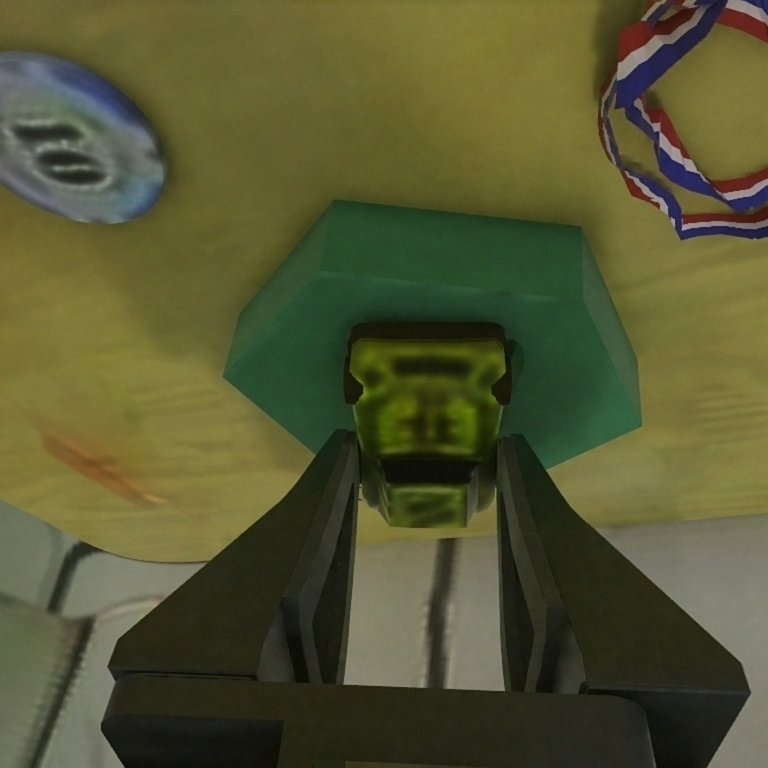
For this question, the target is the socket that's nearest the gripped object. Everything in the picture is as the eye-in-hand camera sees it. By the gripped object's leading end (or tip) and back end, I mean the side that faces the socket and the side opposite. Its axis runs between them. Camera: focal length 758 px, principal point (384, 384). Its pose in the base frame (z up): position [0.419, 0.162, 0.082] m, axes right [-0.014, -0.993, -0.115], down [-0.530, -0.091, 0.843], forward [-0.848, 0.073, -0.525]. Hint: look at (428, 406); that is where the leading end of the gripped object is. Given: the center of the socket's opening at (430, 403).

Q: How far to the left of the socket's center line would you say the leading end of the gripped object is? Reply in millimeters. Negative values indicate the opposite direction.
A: 0

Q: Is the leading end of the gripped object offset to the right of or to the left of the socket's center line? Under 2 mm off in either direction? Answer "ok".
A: ok

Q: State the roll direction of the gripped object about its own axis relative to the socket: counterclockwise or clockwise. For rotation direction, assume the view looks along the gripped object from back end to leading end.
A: counterclockwise

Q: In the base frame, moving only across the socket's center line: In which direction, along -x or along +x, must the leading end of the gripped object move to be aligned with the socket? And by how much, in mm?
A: 6 mm -x

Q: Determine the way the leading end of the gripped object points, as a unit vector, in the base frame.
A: [-0.14, 0.07, -0.99]

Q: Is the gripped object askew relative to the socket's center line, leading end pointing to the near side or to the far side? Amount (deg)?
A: 8° to the far side

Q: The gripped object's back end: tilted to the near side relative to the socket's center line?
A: yes

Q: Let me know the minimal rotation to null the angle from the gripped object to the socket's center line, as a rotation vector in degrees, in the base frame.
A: [-4, -8, 0]

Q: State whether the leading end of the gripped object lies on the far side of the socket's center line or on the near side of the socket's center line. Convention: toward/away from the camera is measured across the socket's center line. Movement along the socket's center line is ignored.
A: near side

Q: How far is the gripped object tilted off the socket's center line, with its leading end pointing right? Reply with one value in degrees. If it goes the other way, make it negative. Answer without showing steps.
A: -4

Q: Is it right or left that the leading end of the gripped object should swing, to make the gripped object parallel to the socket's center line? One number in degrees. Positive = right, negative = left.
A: 4
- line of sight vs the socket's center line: 59°
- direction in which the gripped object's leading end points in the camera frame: [0.05, -0.77, 0.64]
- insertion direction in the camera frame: [0.12, -0.84, 0.52]
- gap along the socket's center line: 4 mm
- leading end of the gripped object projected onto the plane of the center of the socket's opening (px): (429, 389)
